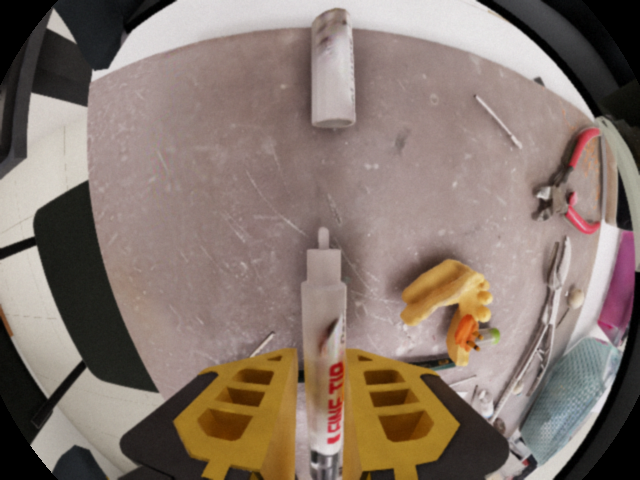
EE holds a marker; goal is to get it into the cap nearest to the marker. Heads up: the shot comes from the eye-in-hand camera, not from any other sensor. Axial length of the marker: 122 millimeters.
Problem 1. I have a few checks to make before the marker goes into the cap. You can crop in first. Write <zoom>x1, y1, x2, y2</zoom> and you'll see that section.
<zoom>190, 40, 550, 400</zoom>
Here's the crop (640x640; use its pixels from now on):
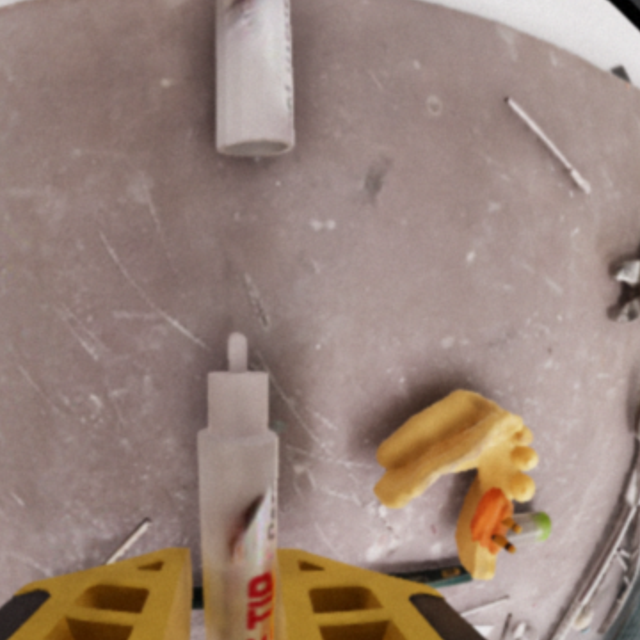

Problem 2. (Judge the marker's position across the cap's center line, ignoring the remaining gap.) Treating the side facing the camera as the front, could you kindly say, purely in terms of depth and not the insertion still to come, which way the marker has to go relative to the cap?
Toward the back

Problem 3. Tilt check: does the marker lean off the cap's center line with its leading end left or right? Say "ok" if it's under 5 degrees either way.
ok

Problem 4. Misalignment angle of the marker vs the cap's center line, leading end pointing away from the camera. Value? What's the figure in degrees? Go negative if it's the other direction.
13

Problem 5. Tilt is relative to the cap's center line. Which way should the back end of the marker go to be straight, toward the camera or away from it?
Away from the camera, by 13°.

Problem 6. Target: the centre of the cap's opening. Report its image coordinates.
[255, 148]

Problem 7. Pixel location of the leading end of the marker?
[237, 332]

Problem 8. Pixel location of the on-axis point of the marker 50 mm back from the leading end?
[238, 578]

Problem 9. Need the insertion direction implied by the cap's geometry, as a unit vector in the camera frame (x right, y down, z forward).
[0.00, -0.97, -0.25]

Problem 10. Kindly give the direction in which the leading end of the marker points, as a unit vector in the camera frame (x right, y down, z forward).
[-0.01, -1.00, -0.03]

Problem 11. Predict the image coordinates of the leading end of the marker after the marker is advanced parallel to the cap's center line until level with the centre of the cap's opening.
[237, 139]

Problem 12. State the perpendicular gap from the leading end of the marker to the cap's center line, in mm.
8.0 mm
